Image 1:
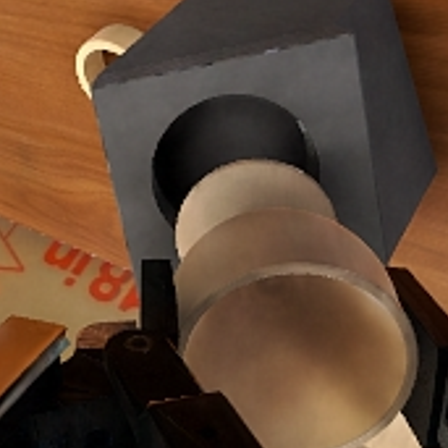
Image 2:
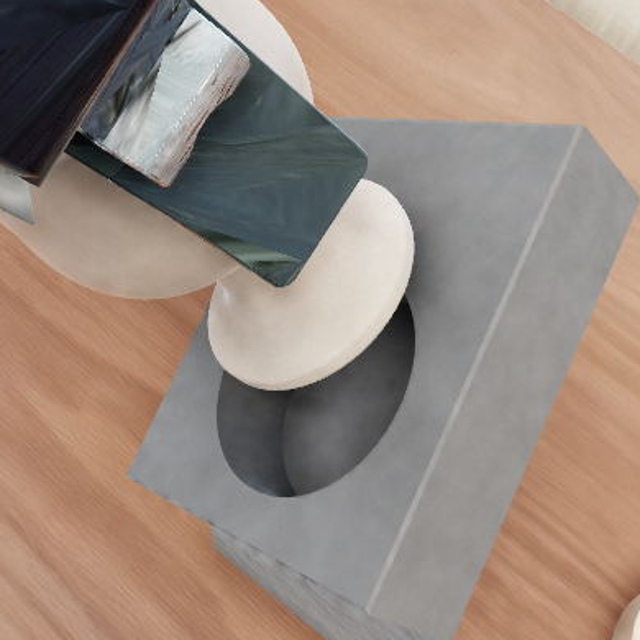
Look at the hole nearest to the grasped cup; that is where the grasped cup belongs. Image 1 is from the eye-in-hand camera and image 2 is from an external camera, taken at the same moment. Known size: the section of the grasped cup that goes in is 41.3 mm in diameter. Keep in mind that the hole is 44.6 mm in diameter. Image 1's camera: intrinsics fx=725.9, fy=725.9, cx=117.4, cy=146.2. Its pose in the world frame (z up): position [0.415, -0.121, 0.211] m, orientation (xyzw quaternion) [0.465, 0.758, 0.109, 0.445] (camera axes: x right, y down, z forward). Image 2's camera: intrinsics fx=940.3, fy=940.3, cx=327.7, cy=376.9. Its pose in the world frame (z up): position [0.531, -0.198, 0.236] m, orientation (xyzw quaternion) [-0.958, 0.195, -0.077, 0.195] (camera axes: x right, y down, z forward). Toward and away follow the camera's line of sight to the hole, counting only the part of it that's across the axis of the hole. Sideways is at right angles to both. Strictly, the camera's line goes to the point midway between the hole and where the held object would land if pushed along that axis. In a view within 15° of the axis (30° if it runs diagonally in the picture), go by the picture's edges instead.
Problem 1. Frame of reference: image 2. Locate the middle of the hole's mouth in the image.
(308, 373)
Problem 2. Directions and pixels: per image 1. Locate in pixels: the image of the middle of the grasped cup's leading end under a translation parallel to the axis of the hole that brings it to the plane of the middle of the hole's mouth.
(252, 222)
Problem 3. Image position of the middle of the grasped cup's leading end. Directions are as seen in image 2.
(314, 288)
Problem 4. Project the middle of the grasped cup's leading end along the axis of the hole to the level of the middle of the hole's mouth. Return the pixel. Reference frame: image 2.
(332, 301)
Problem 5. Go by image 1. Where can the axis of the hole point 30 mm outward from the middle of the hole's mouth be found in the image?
(247, 213)
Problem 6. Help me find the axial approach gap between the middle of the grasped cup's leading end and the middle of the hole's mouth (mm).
5.2
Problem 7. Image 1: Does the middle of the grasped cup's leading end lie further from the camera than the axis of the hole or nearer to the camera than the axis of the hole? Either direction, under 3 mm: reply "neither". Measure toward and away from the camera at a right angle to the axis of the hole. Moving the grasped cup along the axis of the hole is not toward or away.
Further
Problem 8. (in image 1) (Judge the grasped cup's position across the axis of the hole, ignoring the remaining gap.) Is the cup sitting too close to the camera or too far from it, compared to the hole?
Too far
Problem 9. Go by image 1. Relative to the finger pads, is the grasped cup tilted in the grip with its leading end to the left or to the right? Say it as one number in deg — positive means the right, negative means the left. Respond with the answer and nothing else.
0
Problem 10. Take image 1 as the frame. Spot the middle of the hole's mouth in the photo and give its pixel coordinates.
(234, 176)
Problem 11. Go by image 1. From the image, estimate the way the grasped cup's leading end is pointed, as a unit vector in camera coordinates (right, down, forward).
[0.05, -0.36, 0.93]
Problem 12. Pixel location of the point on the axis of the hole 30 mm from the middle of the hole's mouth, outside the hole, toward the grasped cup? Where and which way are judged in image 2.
(184, 301)
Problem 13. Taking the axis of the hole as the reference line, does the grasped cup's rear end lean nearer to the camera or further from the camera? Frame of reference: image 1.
Further
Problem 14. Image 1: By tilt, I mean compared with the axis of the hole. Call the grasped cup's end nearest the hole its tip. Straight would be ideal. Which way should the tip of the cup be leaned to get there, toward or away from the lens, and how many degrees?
Away from the lens, 7°
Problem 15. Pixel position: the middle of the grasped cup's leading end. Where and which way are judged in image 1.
(254, 229)
